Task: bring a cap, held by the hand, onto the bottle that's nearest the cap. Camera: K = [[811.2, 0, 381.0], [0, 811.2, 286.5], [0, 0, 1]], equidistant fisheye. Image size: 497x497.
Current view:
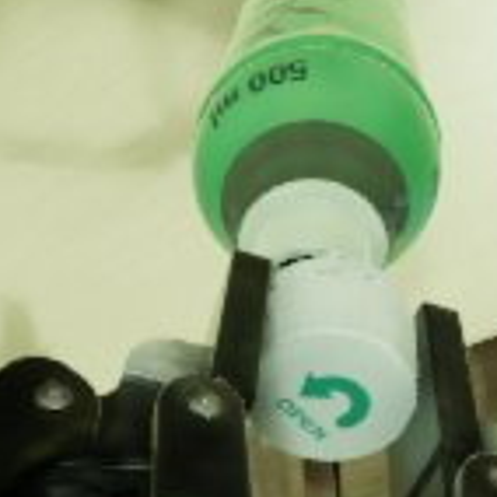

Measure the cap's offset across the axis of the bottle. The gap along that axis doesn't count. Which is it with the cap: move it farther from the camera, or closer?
Move it farther from the camera, 2 mm.
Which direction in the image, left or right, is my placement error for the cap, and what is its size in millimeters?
Right, 4 mm
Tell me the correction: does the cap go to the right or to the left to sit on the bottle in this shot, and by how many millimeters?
To the left, 4 millimeters
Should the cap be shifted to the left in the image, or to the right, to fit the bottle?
It should be shifted to the left.
